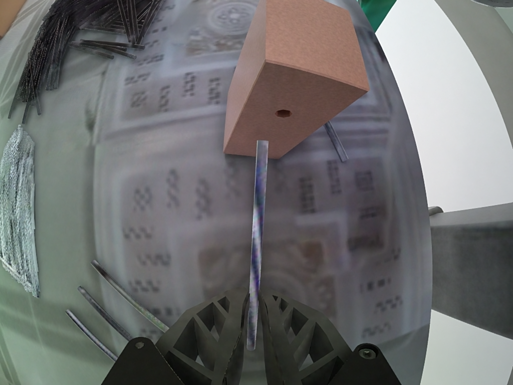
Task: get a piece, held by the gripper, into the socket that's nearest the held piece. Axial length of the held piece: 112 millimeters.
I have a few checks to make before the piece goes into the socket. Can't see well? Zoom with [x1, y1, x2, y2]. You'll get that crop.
[200, 80, 340, 220]
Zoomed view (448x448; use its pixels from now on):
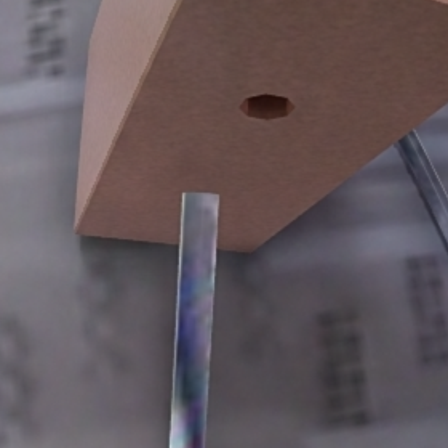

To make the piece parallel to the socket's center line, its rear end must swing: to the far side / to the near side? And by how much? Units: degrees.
17° to the near side

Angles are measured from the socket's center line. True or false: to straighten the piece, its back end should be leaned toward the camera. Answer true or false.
true

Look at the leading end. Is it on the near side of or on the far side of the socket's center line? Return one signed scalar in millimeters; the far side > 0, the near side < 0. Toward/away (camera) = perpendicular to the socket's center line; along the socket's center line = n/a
6

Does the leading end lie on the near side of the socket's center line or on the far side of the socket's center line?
far side

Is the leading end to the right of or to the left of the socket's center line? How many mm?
9 mm left

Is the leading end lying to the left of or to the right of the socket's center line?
left

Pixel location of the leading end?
(200, 193)

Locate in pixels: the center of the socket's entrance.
(267, 107)

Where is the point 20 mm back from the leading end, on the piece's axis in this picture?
(192, 345)

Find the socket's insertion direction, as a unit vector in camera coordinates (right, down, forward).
[0.03, -0.99, 0.15]

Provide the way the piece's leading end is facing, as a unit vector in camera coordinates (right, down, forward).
[0.05, -0.99, -0.15]

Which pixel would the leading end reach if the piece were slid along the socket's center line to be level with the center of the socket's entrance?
(202, 125)

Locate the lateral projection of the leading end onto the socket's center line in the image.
(267, 178)
